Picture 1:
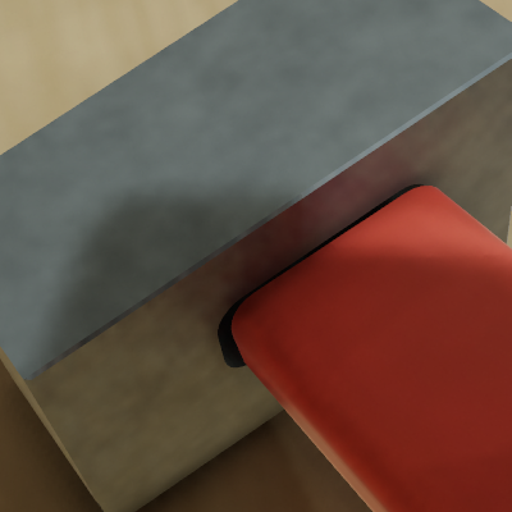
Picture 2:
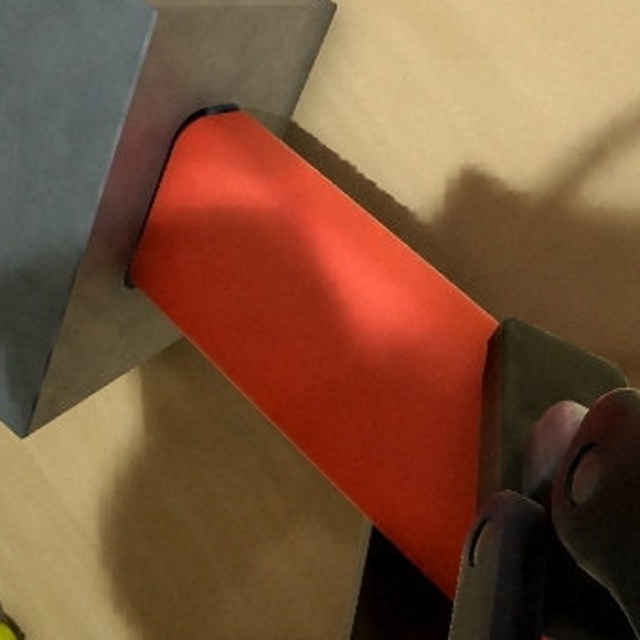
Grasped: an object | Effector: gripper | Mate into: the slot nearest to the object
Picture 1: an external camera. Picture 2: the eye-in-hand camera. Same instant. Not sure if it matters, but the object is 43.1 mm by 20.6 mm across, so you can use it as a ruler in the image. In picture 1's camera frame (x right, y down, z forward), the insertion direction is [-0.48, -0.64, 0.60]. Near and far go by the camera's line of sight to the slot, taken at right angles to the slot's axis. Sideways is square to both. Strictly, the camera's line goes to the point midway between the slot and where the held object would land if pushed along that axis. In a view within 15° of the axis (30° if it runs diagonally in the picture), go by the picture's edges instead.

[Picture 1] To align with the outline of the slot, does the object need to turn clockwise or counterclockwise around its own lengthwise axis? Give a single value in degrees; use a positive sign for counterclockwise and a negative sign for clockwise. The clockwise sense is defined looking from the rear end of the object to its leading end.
-3
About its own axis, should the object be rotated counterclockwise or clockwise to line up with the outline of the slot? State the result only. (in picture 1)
Clockwise
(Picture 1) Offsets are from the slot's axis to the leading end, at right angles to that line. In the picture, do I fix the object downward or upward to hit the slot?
Fix it downward in the picture.
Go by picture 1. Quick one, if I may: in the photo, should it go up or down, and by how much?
Down, 2 mm
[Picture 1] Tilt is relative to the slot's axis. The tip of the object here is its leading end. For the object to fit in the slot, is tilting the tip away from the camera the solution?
No
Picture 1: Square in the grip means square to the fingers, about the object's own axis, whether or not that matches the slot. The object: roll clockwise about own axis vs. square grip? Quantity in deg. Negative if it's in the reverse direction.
-1
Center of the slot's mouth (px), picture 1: (325, 278)
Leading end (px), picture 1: (340, 278)
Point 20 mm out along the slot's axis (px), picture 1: (403, 356)
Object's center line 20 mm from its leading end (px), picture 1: (414, 351)
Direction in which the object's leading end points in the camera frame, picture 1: [-0.40, -0.58, 0.71]
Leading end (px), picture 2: (188, 199)
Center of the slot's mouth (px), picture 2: (182, 198)
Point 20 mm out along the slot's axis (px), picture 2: (256, 249)
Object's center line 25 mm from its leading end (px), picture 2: (270, 275)
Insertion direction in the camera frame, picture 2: [-0.81, -0.52, 0.28]
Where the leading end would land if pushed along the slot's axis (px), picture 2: (180, 193)
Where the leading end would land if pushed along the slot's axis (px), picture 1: (331, 270)
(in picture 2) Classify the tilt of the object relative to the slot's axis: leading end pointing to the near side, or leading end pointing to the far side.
Far side
